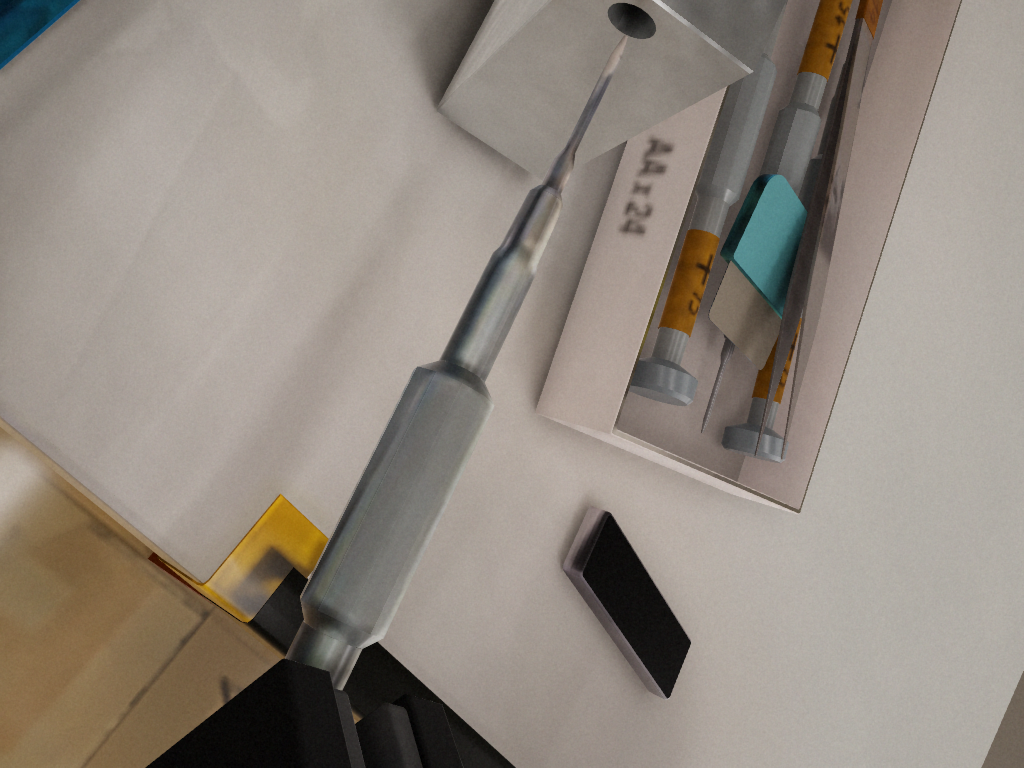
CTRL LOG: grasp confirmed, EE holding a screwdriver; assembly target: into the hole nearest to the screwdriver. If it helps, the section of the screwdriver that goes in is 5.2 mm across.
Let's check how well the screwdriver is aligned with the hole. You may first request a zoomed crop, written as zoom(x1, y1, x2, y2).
zoom(490, 0, 790, 300)
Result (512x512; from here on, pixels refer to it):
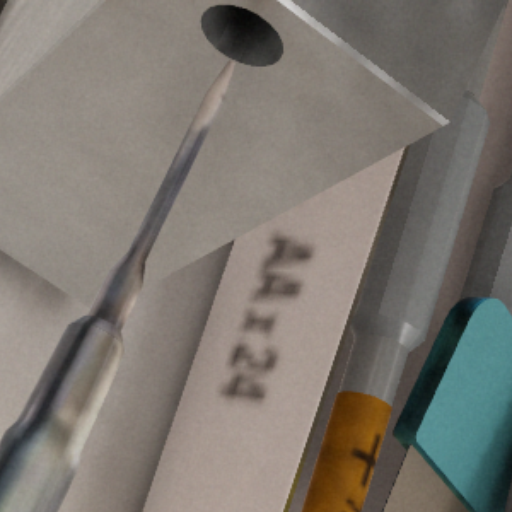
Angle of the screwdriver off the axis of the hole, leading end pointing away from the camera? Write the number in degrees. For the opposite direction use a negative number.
0
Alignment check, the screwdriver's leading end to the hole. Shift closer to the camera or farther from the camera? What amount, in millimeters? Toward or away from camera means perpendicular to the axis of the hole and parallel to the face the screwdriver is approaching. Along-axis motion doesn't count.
1.8 mm closer
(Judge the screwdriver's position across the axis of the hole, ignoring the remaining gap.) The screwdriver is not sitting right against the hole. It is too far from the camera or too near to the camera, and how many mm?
Too far from the camera, by 1.8 mm.
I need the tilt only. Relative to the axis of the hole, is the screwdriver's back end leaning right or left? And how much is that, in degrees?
0 degrees
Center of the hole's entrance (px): (241, 36)
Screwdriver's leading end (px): (231, 62)
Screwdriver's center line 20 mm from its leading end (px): (129, 270)
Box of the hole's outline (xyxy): [200, 4, 283, 66]
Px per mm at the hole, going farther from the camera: 7.2
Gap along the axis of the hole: 1.4 mm
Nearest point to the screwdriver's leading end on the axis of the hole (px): (234, 50)
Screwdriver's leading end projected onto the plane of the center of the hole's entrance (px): (238, 49)
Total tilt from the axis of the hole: 0 degrees
